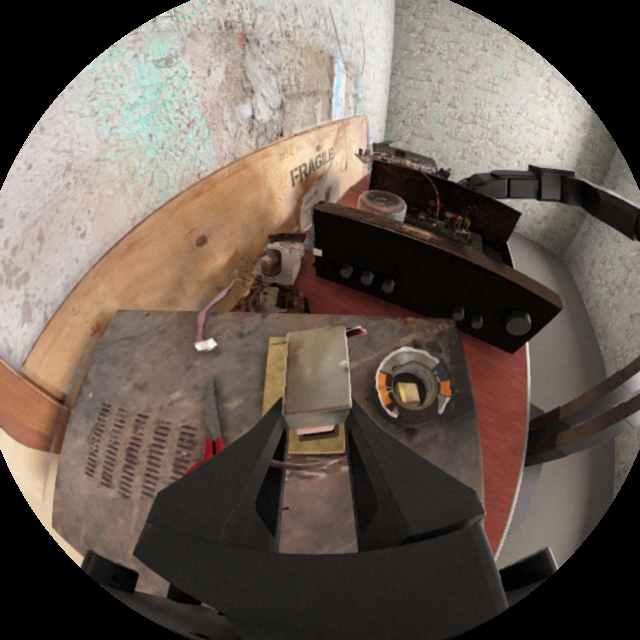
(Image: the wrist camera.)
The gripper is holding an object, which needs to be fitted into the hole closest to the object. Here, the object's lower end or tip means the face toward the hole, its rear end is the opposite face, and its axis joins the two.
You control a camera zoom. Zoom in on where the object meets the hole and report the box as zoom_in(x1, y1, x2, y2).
zoom_in(240, 350, 360, 470)
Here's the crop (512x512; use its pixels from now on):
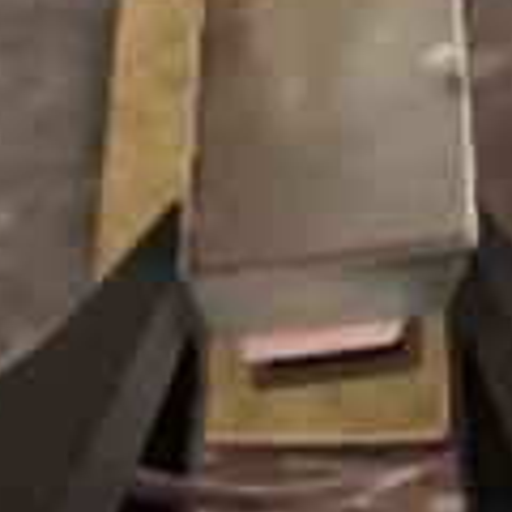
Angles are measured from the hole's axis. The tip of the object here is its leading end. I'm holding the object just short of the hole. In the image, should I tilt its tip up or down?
Up
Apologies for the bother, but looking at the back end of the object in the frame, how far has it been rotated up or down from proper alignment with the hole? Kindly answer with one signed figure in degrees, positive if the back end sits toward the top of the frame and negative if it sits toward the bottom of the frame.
+1.9°
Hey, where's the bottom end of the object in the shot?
(320, 231)
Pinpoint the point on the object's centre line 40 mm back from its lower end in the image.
(311, 117)
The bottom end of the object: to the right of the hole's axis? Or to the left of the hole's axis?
Left
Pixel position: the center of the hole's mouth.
(336, 252)
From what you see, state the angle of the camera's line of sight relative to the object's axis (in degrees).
17.7 deg
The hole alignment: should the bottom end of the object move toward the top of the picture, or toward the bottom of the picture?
Up
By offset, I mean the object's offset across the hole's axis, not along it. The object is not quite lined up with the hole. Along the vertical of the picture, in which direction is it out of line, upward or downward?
Downward
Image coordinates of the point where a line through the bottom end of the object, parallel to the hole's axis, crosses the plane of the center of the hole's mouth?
(322, 271)
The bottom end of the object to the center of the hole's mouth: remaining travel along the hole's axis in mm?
Hard to tell from nearly end-on: about 22 to 40 mm. A look from the side would settle it.
